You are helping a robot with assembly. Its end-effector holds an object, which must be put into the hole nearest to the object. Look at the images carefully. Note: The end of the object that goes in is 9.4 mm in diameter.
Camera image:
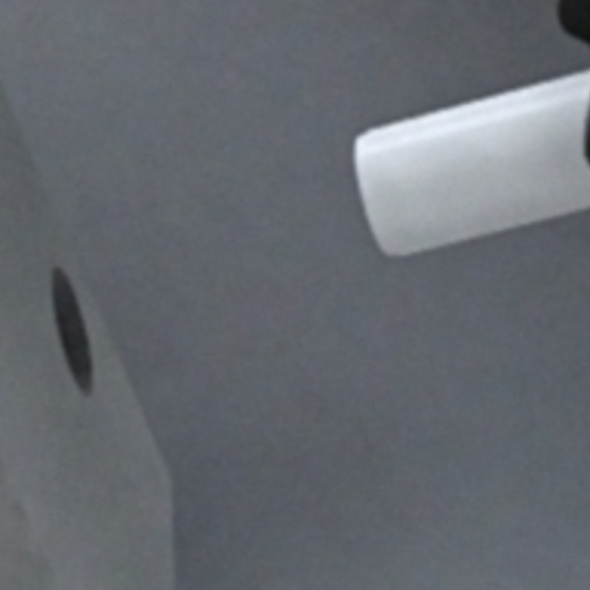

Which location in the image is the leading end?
x=373, y=196

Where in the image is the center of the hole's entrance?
x=72, y=331

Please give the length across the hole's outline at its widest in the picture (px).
136

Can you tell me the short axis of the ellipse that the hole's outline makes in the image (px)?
28

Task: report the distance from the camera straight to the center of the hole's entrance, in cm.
25.8 cm

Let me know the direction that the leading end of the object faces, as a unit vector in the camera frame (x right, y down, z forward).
[-0.90, 0.22, 0.38]

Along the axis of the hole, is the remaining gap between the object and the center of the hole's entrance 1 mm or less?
No

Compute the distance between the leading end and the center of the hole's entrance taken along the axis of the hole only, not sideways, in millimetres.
23.2

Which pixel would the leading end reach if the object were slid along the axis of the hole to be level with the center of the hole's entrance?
x=77, y=272

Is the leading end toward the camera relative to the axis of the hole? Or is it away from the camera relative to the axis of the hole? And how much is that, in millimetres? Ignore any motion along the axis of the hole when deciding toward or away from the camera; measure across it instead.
7.1 mm away

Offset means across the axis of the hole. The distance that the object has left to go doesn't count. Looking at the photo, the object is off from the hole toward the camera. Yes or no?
No

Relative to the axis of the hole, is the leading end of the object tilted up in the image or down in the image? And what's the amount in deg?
0°
